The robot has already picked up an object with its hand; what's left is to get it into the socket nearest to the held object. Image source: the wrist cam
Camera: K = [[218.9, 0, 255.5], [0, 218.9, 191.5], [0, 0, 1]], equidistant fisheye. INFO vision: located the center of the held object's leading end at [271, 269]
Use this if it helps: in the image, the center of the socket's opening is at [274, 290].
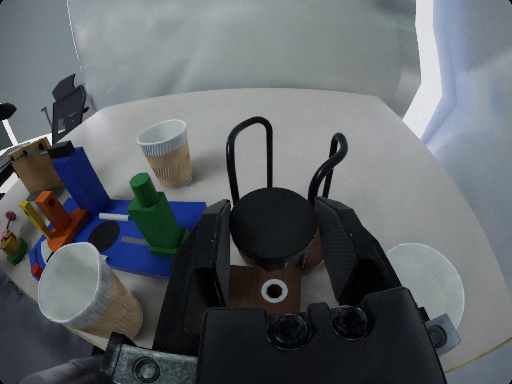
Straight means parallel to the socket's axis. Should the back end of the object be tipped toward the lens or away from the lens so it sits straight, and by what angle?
Away from the lens, 4°
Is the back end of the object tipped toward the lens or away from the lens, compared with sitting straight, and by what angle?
Toward the lens, 4°
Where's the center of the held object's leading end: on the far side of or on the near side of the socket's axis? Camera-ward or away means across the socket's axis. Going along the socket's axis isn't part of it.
Far side
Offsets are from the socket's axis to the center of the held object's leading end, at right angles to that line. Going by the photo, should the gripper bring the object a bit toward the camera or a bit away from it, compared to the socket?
A bit toward the camera, 4.3 mm.
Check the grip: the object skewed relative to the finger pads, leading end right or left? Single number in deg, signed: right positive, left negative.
2
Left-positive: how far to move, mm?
-2.4 mm
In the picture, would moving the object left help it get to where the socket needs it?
No
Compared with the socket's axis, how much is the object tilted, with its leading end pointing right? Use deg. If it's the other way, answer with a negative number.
-1
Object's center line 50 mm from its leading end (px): [272, 228]
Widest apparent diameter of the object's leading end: 12 px
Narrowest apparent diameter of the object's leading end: 11 px
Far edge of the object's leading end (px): [271, 264]
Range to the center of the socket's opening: 17.2 cm
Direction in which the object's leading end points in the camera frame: [0.05, 0.69, 0.72]
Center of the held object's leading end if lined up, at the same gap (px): [275, 275]
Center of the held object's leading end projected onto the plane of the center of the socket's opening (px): [271, 285]
